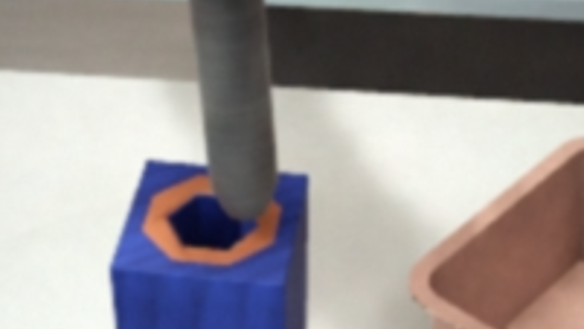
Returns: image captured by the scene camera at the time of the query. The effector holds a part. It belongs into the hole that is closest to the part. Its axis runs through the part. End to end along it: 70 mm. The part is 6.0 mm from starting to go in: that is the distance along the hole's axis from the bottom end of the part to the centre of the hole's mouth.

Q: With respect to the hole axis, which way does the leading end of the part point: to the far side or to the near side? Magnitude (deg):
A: near side, 2.2°

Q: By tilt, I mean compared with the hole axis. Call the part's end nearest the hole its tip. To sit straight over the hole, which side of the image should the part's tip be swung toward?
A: Left

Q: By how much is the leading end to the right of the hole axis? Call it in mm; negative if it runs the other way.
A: 5

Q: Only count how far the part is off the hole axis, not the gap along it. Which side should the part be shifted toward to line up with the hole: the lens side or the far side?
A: the far side

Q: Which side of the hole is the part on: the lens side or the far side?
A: the lens side
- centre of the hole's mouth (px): [212, 219]
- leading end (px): [246, 207]
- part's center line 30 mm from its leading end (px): [229, 32]
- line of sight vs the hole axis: 49.6°
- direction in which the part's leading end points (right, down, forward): [0.04, 0.77, 0.64]
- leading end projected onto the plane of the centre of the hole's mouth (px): [247, 238]
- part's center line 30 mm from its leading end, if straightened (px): [242, 36]
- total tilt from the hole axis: 4.0°
